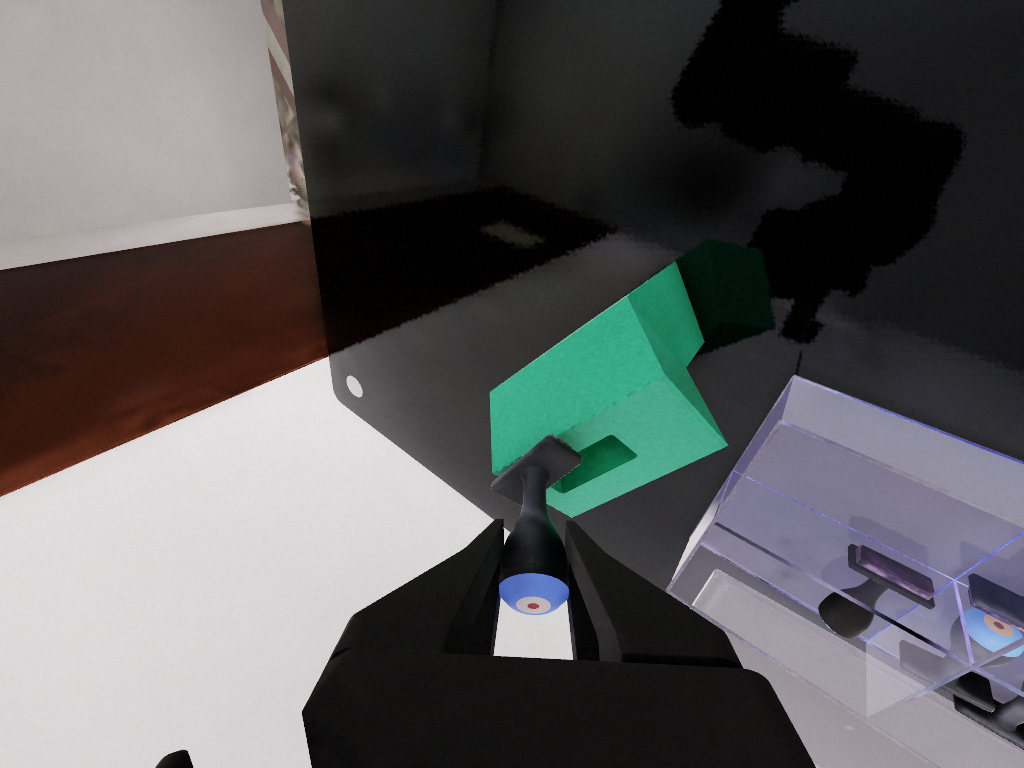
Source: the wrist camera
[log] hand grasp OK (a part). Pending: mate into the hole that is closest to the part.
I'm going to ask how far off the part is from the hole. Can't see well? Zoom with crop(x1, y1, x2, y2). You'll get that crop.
crop(320, 290, 640, 610)
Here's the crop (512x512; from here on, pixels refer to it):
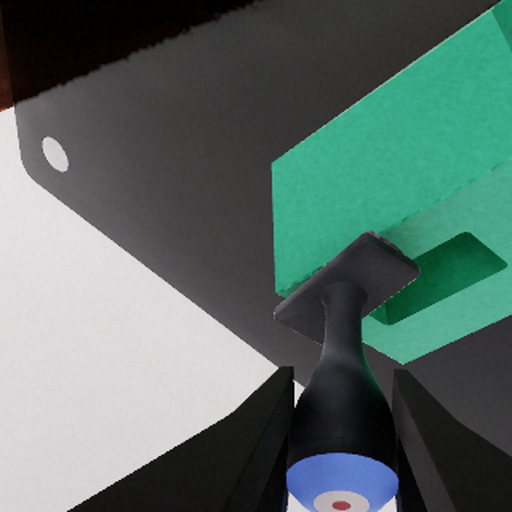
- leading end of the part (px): [344, 273]
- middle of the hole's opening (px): [424, 282]
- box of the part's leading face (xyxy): [288, 226, 404, 314]
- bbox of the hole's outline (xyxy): [340, 229, 510, 326]
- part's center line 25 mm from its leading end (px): [343, 351]
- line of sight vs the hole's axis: 56.7 deg
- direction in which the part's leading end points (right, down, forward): [0.06, -0.59, 0.80]
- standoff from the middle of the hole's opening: 3.9 mm
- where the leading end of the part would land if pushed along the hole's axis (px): [342, 261]
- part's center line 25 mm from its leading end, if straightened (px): [355, 359]
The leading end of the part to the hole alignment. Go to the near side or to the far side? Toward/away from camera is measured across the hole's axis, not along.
far side
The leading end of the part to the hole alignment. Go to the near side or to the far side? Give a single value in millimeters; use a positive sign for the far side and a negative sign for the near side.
16.1
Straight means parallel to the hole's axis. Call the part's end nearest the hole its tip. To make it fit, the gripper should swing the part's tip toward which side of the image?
Left
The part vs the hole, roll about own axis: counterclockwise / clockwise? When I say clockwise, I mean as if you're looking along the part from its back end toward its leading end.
counterclockwise
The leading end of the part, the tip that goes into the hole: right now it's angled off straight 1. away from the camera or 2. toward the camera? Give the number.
1
